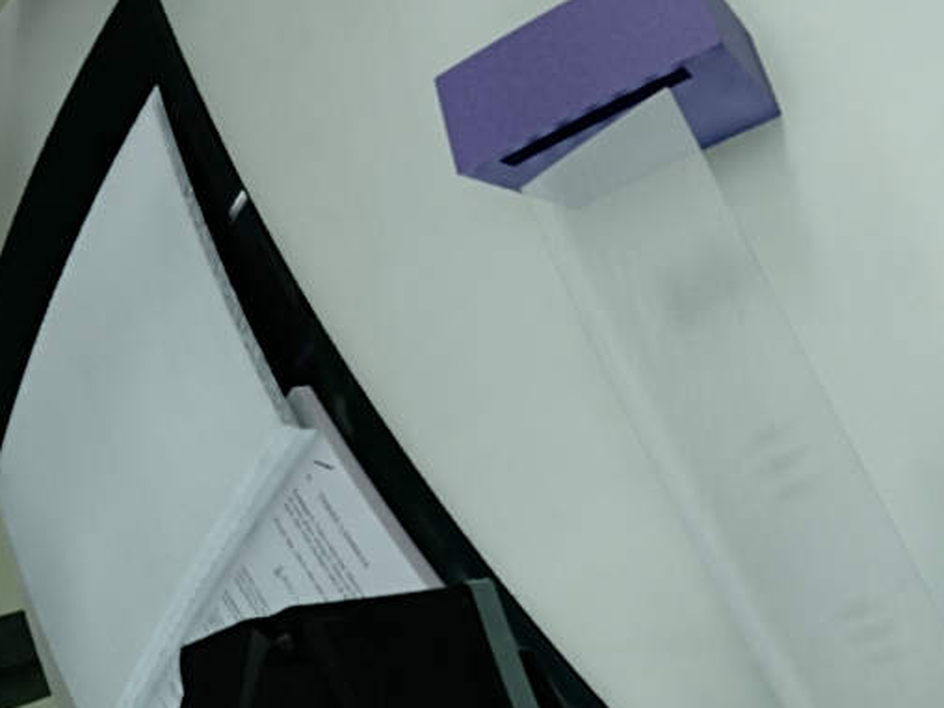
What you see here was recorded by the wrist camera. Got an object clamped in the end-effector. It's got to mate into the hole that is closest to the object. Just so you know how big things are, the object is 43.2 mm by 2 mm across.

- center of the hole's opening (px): (592, 118)
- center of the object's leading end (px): (591, 140)
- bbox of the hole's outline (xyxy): [497, 66, 693, 166]
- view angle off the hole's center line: 67°
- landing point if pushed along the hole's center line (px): (588, 130)
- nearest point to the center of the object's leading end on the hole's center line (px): (595, 128)
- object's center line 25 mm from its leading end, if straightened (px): (624, 239)

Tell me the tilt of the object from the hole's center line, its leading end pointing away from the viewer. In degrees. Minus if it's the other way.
1

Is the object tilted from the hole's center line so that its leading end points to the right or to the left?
left

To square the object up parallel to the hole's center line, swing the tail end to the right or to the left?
left

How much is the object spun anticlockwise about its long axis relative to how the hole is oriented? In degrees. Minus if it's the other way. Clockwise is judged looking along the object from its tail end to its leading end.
4

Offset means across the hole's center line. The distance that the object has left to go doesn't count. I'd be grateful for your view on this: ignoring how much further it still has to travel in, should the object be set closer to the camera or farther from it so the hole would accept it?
closer

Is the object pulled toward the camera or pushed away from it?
pushed

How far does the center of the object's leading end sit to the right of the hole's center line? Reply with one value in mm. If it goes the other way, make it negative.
-2

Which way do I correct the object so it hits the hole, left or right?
right
